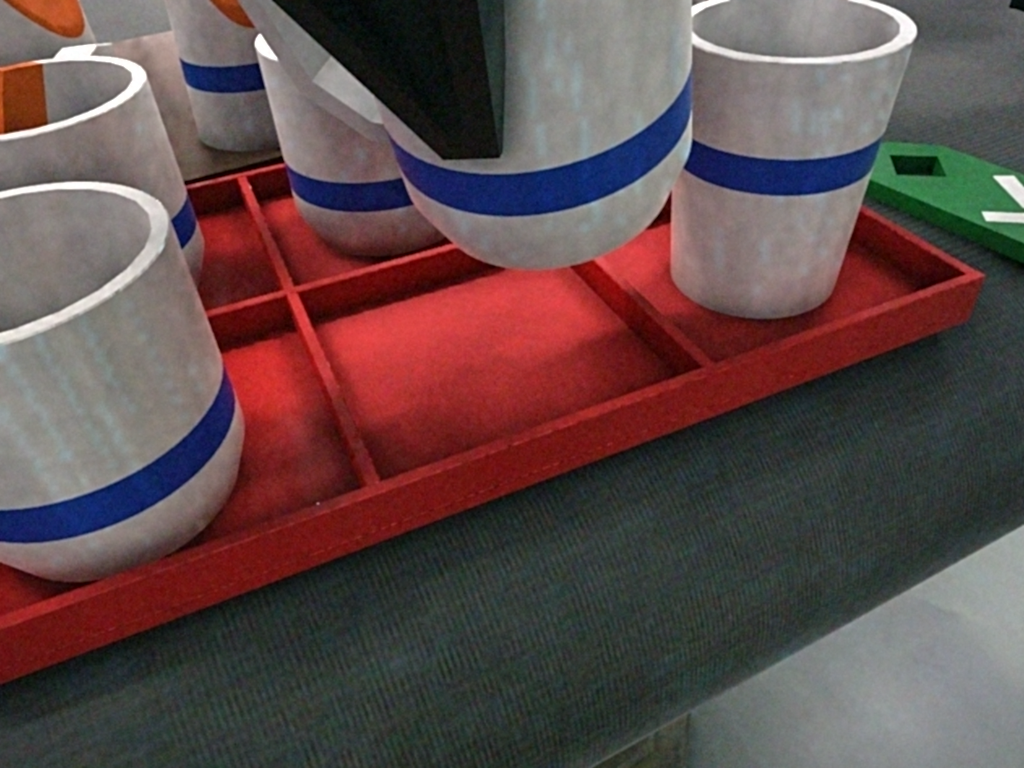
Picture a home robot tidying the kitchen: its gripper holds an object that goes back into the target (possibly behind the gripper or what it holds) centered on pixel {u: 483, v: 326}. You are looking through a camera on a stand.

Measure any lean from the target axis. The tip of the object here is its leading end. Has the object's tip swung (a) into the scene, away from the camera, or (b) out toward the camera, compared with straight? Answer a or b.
a

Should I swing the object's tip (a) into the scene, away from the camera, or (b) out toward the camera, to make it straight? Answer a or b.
b

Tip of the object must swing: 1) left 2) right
1

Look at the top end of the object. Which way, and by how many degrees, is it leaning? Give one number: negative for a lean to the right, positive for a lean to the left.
+8°

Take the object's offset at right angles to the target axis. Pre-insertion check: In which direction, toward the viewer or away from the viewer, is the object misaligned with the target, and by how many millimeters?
Toward the viewer, 6.5 mm

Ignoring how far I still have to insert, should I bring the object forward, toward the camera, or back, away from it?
I should bring it back.

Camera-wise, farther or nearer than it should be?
Nearer

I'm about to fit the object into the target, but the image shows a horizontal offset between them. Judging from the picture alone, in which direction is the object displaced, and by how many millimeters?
Right, 16.9 mm.
